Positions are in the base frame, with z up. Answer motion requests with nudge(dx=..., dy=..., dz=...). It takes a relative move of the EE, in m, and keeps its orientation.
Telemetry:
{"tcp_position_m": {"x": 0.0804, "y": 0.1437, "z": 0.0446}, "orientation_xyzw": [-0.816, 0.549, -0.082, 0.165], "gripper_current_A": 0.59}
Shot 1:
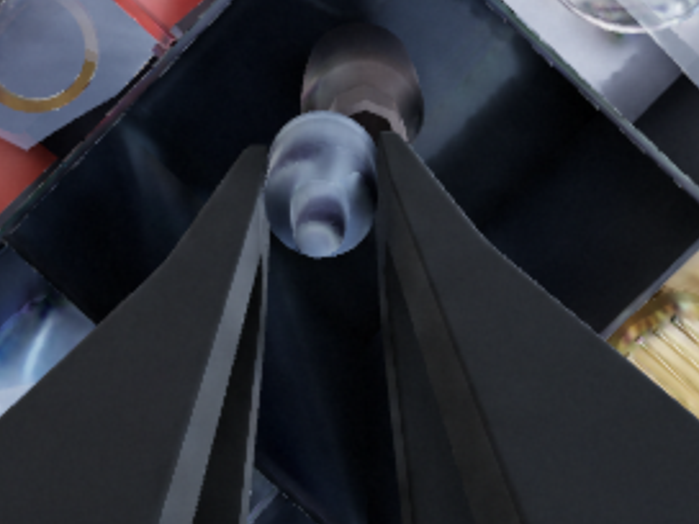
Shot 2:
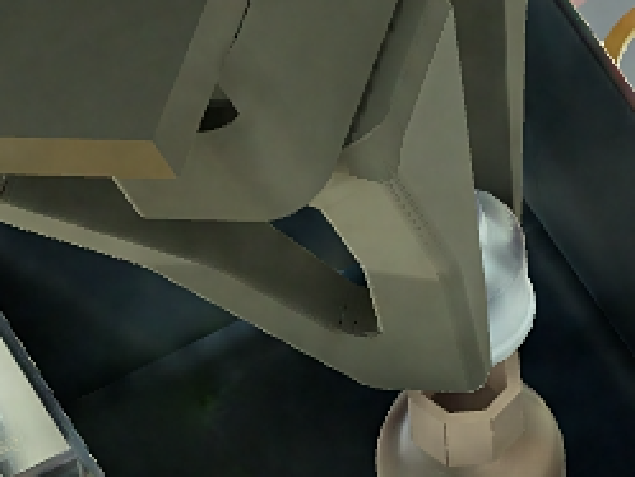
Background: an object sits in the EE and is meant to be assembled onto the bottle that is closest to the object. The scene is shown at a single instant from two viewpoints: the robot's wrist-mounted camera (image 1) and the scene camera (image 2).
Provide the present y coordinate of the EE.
0.1437
